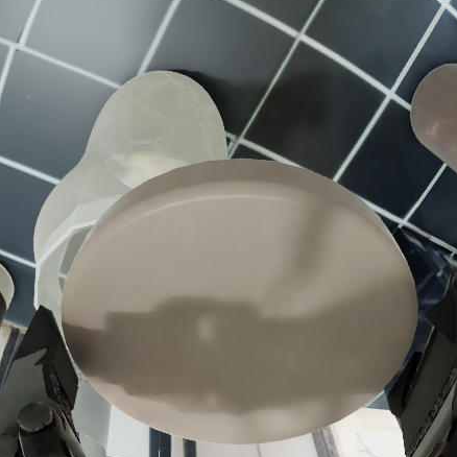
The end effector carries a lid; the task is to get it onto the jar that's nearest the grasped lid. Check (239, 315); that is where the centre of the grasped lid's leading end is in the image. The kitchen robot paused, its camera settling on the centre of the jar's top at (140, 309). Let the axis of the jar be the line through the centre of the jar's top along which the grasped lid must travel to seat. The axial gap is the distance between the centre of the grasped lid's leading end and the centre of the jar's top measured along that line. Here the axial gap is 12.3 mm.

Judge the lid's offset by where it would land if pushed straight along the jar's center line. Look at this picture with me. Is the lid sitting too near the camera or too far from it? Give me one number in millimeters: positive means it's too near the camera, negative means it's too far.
+7 mm
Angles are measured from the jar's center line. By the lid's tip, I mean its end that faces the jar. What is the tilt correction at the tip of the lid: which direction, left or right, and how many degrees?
Left, 7.2°
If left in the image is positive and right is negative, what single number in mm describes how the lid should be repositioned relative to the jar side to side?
+33 mm
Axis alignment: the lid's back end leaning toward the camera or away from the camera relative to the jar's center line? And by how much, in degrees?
Toward, 2.7 degrees
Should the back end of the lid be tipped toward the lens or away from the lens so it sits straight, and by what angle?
Away from the lens, 2.7°
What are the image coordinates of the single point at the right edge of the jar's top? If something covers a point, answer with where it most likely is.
(250, 305)
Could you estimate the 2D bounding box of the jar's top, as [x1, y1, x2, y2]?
[34, 214, 250, 375]
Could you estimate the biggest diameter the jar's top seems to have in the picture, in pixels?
217 px
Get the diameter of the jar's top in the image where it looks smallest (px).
159 px
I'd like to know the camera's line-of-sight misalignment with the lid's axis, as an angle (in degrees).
42.0 degrees
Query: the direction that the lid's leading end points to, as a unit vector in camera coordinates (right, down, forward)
[0.01, -0.45, 0.89]
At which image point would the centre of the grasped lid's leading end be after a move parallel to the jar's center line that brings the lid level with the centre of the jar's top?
(234, 290)
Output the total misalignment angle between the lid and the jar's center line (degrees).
7.7 degrees
